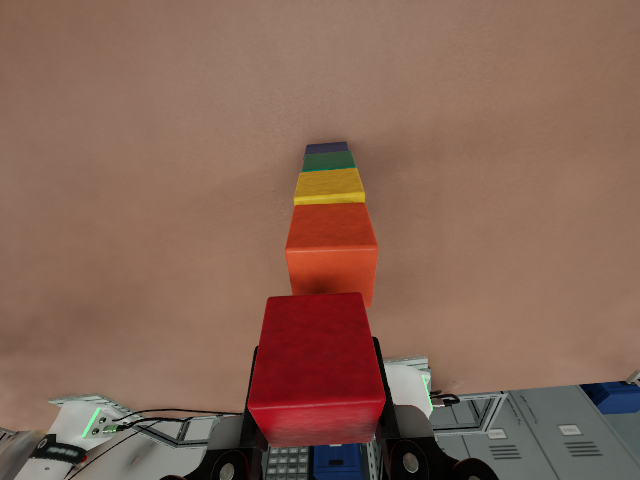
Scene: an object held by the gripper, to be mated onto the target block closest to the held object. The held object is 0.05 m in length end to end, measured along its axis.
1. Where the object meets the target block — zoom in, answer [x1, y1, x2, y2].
[170, 150, 500, 480]
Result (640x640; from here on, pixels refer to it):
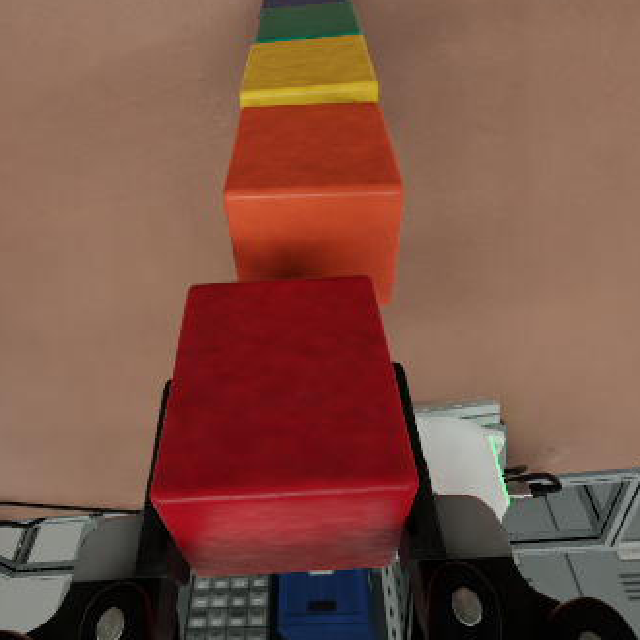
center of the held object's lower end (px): (284, 331)
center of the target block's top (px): (314, 257)
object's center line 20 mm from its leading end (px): (286, 399)
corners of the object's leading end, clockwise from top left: (188, 281), (371, 271), (361, 372), (214, 380)
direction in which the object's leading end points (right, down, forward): [-0.03, -0.59, 0.80]
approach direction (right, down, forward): [0.02, -0.60, 0.80]
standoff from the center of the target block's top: 15.4 mm
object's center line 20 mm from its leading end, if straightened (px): (282, 399)
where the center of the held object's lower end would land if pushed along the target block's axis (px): (285, 289)
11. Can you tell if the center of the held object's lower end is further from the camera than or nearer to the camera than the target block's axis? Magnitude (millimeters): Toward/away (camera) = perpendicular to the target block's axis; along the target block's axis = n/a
14.9 mm further
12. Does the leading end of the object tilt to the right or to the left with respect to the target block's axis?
left
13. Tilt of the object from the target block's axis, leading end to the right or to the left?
left
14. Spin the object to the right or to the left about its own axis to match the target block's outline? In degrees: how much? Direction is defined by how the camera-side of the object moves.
1° left
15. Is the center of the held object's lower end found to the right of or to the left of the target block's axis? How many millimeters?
8.9 mm left
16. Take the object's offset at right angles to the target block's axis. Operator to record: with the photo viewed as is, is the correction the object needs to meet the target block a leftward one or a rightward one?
Rightward
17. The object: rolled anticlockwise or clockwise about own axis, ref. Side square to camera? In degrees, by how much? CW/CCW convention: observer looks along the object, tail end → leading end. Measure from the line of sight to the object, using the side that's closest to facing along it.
2° anticlockwise
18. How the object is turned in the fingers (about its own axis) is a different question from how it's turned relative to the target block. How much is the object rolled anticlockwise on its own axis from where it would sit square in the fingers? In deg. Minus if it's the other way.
-2
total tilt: 3°
